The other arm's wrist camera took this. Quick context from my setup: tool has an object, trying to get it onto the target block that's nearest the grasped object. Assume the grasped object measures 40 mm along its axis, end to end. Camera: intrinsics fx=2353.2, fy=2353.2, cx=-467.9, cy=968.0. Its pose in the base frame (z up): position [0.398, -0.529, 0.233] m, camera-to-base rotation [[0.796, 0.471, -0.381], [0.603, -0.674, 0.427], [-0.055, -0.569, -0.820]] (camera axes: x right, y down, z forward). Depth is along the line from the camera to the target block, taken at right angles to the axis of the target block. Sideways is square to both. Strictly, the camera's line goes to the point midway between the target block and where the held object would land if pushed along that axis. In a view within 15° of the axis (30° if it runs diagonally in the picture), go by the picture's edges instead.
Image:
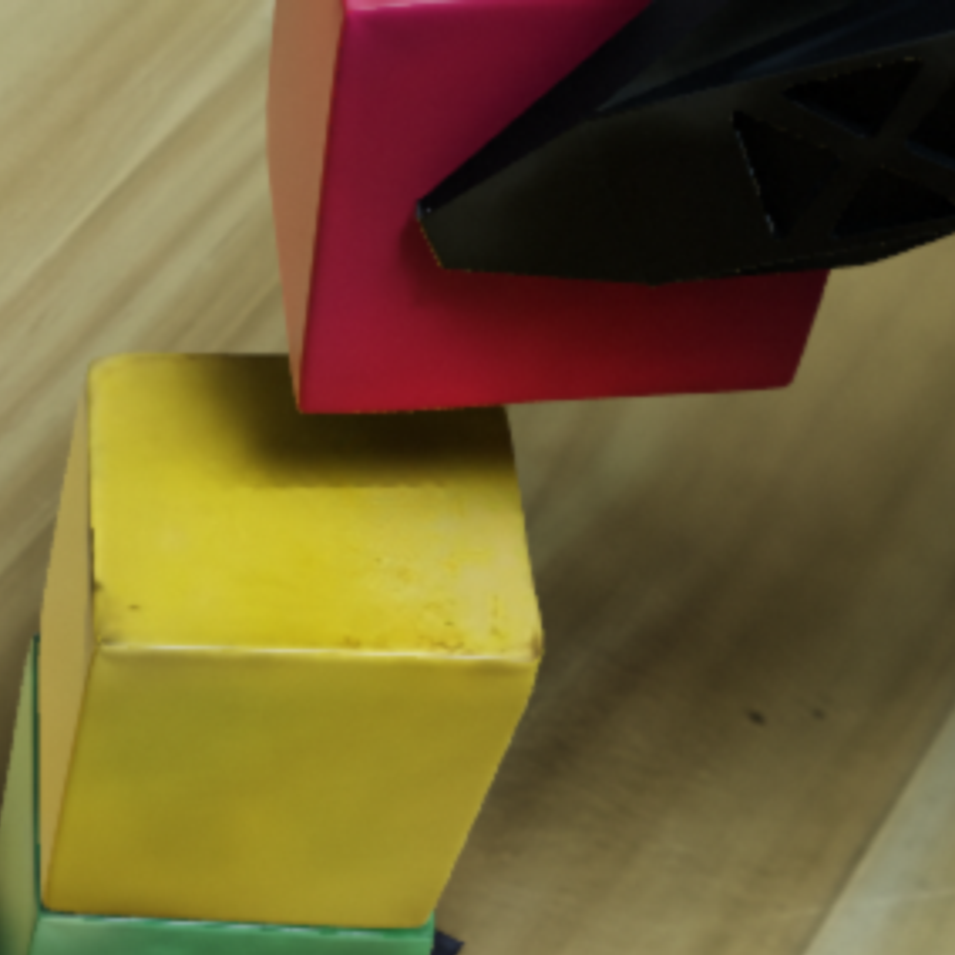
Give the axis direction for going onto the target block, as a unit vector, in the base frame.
[0.00, 0.00, -1.00]
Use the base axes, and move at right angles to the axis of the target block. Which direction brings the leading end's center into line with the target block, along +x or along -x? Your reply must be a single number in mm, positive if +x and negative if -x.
-5.0
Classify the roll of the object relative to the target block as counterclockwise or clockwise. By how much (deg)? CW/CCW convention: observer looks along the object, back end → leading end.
0°
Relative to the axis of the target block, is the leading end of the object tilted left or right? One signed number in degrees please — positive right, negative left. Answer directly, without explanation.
7
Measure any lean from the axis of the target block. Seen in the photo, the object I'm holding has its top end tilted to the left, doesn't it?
Yes
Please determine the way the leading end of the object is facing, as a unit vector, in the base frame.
[0.10, 0.05, -0.99]
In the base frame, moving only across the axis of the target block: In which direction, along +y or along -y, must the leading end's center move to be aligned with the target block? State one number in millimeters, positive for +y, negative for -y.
-23.0
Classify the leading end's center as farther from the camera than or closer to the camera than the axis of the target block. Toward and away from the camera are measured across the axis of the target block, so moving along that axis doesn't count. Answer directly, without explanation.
farther
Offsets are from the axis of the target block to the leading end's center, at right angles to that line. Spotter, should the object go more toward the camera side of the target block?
Yes
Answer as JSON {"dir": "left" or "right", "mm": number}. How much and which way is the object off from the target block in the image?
{"dir": "right", "mm": 10.4}
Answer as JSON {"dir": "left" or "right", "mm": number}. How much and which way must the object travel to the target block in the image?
{"dir": "left", "mm": 10.4}
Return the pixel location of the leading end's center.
(508, 257)
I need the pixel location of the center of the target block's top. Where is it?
(305, 494)
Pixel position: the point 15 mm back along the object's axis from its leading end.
(537, 110)
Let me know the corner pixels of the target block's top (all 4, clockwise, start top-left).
(80, 343), (498, 353), (558, 664), (94, 646)
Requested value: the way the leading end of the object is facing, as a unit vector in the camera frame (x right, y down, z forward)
[0.17, 0.58, 0.80]
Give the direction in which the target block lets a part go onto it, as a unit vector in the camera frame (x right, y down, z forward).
[0.06, 0.57, 0.82]
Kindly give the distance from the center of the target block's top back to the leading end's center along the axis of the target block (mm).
12.9
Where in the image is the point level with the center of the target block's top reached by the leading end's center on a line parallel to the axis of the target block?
(468, 370)
